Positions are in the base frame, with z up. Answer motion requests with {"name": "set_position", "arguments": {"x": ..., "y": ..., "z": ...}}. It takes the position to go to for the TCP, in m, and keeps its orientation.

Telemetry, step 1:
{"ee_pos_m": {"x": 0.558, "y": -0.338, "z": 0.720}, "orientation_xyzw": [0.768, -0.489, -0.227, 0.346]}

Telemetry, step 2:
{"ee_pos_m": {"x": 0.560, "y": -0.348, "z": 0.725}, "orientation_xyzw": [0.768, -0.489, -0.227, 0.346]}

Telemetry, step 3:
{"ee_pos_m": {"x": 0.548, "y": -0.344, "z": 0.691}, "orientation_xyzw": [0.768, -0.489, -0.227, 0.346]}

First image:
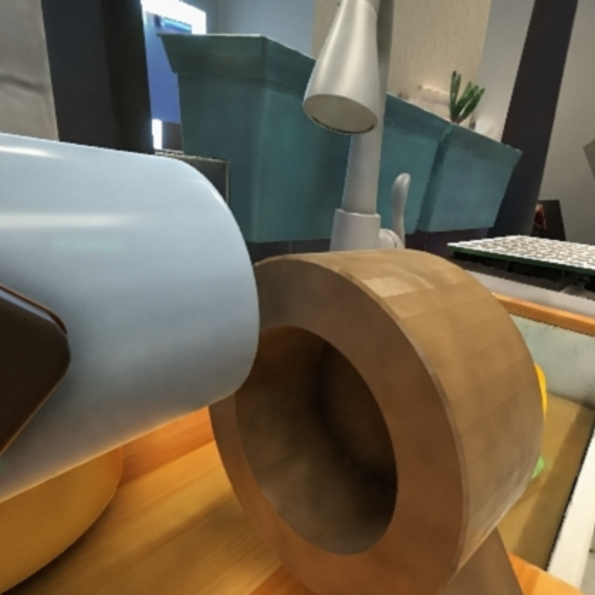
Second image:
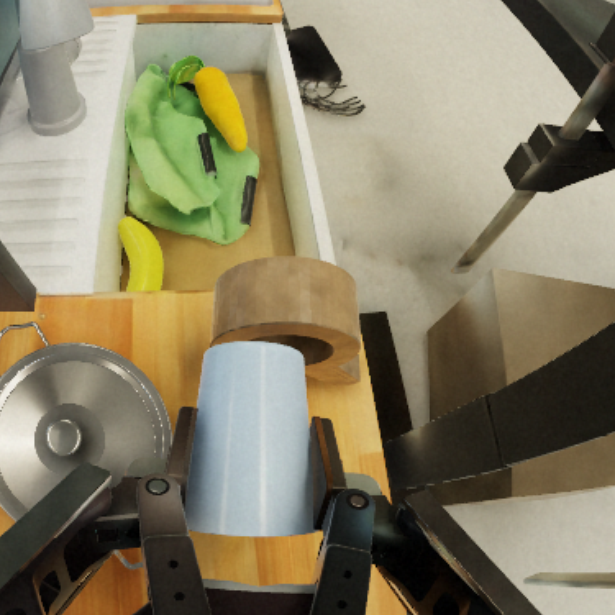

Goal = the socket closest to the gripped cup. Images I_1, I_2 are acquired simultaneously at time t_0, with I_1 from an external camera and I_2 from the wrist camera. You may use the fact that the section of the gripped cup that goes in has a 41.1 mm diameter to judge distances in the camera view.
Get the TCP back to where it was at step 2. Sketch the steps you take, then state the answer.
Now at {"x": 0.548, "y": -0.344, "z": 0.691}
Move by {"x": 0.012, "y": -0.004, "z": 0.034}
x: 0.548 + 0.012 = 0.560
y: -0.344 - 0.004 = -0.348
z: 0.691 + 0.034 = 0.725
=> {"name": "set_position", "arguments": {"x": 0.560, "y": -0.348, "z": 0.725}}
